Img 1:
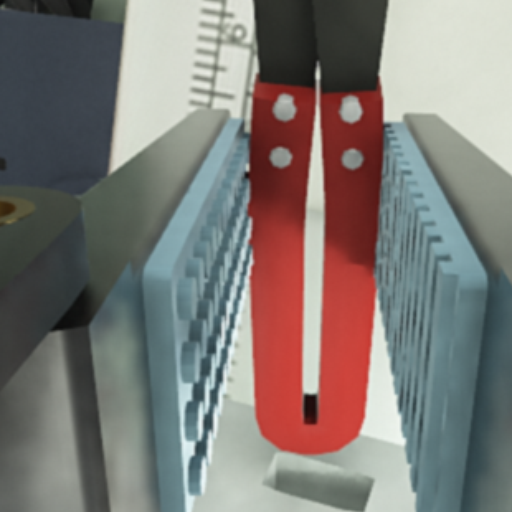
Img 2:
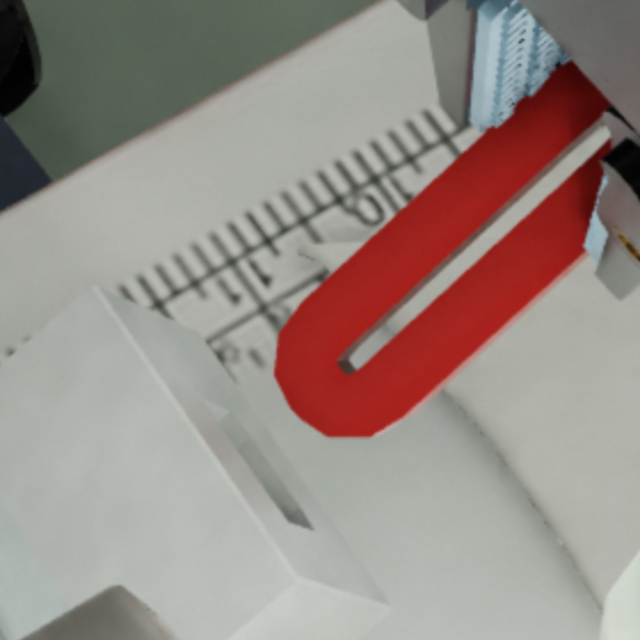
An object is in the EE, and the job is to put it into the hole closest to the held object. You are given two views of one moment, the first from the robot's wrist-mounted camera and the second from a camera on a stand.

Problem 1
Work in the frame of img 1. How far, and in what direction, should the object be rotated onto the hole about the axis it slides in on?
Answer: 17 degrees clockwise

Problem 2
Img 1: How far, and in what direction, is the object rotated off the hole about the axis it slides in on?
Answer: 17 degrees counterclockwise

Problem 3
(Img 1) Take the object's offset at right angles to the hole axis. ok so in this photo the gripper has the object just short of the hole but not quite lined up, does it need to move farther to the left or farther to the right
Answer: farther to the right

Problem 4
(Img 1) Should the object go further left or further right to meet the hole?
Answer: right

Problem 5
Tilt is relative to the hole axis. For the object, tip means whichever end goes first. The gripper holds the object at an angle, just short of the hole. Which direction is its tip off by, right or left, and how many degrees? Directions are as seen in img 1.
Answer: Right, 2 degrees

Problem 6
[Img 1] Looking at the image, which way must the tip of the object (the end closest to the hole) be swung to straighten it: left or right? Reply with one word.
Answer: left

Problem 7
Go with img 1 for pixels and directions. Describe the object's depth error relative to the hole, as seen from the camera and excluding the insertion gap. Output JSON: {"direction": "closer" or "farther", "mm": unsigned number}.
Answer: {"direction": "farther", "mm": 3}
